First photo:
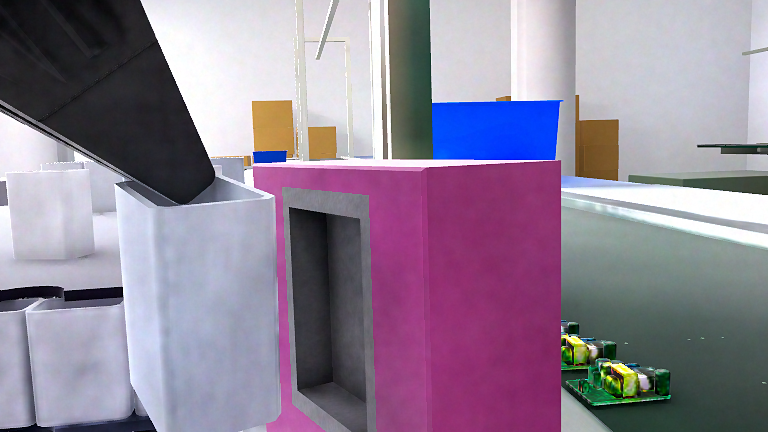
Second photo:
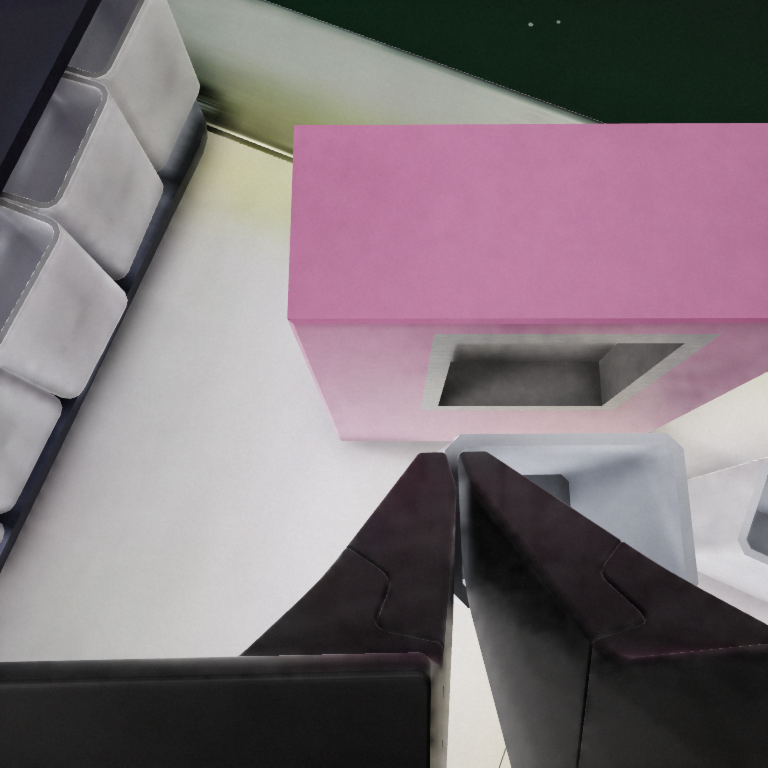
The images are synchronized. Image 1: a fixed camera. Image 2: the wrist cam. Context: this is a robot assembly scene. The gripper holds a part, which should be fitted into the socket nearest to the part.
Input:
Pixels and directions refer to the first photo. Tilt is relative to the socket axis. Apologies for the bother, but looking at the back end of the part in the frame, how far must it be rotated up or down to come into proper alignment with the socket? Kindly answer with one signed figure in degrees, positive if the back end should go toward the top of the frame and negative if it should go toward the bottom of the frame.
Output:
+2°
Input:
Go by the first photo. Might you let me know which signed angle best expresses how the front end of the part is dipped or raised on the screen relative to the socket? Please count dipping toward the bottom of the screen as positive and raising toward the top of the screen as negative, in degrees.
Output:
-2°
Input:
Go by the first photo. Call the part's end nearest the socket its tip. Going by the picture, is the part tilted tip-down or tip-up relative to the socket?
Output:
tip-up
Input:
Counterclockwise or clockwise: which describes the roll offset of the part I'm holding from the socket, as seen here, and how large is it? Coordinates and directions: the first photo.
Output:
Clockwise, 6°.
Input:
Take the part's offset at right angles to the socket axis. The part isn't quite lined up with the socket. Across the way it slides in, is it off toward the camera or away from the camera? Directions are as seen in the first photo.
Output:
away
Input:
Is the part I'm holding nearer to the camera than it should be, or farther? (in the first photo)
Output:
It's farther than it should be.
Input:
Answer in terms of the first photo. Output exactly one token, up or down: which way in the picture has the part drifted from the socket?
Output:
up
